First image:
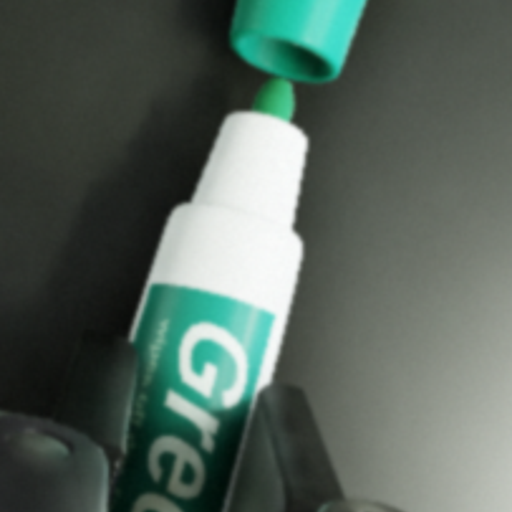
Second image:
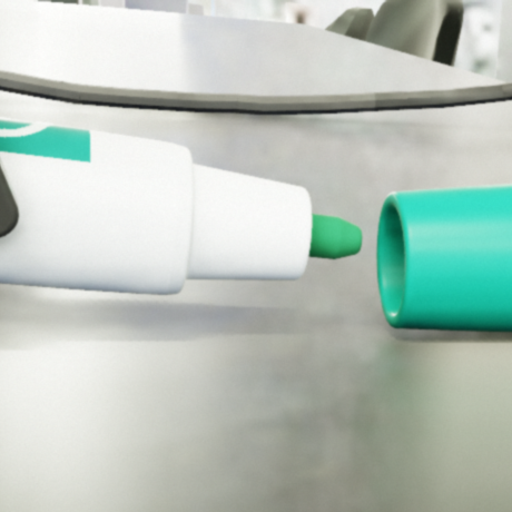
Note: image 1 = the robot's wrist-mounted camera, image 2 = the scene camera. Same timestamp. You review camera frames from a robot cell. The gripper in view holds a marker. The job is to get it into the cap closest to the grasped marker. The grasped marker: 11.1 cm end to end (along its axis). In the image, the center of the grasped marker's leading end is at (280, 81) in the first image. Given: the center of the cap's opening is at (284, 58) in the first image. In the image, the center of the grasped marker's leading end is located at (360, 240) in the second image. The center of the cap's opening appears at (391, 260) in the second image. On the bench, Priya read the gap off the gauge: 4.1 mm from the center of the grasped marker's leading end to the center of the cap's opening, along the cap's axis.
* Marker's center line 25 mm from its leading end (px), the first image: (229, 258)

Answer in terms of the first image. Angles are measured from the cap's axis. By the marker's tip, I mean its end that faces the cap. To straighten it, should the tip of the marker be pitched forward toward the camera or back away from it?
The tip should be pitched forward toward the camera.

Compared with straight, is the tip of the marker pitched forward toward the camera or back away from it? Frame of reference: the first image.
The tip is pitched back away from the camera.

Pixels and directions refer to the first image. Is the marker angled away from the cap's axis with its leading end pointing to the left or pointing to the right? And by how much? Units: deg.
1° left

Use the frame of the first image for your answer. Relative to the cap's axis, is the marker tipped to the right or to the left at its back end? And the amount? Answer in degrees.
1° right
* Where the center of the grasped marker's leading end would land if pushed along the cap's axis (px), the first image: (289, 53)
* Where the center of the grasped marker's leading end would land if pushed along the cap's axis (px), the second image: (392, 241)
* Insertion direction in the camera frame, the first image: [0.25, -0.93, 0.26]
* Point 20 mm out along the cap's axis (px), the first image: (242, 196)
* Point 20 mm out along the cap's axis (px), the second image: (225, 257)
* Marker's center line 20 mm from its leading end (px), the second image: (190, 222)

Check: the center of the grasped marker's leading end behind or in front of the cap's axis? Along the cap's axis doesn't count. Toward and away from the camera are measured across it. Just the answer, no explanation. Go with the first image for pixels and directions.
In front

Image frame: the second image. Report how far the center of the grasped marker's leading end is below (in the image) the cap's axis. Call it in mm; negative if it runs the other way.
-2.4
